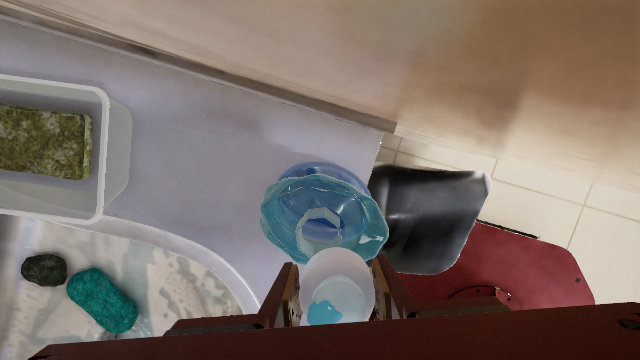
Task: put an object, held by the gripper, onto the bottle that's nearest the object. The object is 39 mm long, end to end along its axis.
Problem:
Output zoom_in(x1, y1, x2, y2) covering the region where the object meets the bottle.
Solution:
zoom_in(250, 180, 410, 340)
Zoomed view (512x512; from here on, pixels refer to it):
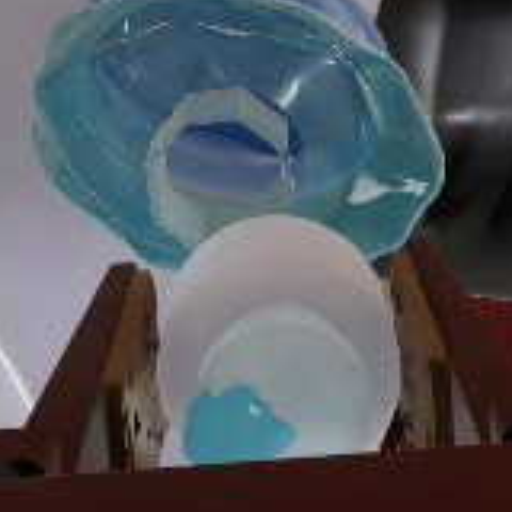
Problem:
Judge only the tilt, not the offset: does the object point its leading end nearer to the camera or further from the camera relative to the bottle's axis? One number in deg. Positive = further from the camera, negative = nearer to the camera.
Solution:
+4
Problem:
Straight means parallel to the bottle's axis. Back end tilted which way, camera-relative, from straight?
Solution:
Toward the camera.
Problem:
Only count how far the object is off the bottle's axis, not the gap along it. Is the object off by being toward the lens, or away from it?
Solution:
Away from the lens, 9.9 mm.
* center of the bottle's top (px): (219, 184)
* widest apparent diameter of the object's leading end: 221 px
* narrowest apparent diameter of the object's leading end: 216 px
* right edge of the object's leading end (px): (388, 329)
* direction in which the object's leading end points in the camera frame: [0.03, -0.06, 1.00]
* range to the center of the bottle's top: 22.0 cm
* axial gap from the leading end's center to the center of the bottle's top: 34.8 mm
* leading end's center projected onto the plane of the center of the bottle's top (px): (274, 245)
